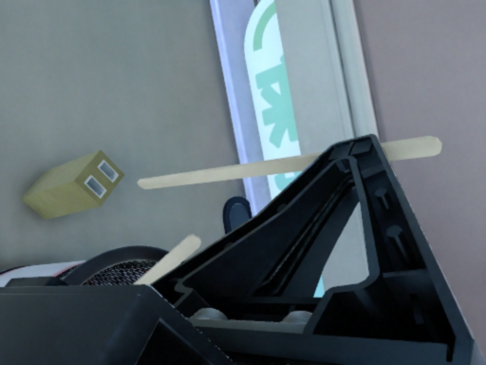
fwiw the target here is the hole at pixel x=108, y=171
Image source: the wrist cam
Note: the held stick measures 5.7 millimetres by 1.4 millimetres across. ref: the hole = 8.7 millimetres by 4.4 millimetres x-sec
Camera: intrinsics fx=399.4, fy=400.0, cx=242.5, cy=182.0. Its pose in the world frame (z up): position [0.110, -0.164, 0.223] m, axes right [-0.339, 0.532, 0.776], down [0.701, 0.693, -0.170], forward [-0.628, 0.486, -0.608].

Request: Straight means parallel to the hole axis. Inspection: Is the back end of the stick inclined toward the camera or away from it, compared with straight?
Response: The back end is inclined 6° toward the camera.
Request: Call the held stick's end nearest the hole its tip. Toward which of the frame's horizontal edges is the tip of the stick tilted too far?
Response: Toward the top edge
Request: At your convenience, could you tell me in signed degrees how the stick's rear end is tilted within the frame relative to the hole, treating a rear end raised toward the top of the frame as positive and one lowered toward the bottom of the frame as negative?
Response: -4°
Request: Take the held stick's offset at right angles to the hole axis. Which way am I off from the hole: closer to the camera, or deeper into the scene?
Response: Deeper into the scene.
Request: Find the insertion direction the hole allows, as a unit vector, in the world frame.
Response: [0.00, 0.00, -1.00]
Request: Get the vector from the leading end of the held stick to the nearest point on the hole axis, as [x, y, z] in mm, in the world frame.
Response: [2.0, -13.7, 0.0]
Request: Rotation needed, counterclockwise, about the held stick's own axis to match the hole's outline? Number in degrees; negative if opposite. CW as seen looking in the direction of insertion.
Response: 0
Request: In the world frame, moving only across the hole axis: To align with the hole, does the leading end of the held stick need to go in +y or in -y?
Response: -y
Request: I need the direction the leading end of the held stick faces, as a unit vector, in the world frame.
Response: [-0.13, 0.00, -0.99]
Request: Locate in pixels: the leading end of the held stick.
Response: (139, 184)
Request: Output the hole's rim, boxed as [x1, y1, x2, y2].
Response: [99, 161, 116, 180]
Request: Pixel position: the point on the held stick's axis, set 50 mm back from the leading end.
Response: (206, 175)
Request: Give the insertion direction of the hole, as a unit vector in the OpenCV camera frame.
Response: [-0.78, 0.17, 0.61]
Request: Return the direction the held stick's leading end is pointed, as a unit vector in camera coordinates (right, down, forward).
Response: [-0.72, 0.08, 0.68]
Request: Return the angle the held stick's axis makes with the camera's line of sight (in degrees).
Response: 32°
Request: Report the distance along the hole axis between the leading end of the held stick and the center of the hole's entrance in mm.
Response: 8.6 mm
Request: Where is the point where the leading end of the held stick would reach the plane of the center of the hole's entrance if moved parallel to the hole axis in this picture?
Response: (129, 187)
